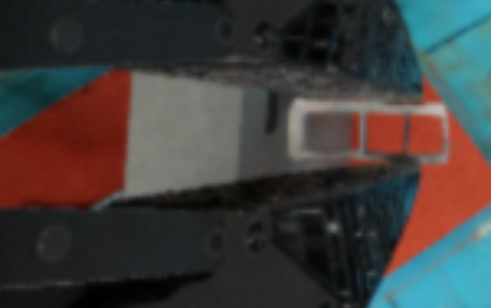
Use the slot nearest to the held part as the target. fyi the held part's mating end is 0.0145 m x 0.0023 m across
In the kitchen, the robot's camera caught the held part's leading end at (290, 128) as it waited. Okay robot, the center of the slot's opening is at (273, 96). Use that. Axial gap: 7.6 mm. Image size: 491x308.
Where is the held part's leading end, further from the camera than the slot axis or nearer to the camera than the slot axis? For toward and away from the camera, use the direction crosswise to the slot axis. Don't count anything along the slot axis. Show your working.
Leading end at (290, 128), slot at (273, 96)
Gap along the axis ≈ 7.6 mm
Pushed straight in, it lands at (255, 127)
Its miss has a component of 15.3 px nearer to the camera
Scale that way ≈ 1.69 px/mm
Offset = 15.3 / 1.69 = 9.1 mm
Final answer: Nearer
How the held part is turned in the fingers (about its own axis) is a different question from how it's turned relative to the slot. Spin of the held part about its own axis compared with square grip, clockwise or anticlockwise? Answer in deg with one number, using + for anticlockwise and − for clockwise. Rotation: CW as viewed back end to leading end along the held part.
4
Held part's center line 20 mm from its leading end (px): (376, 131)
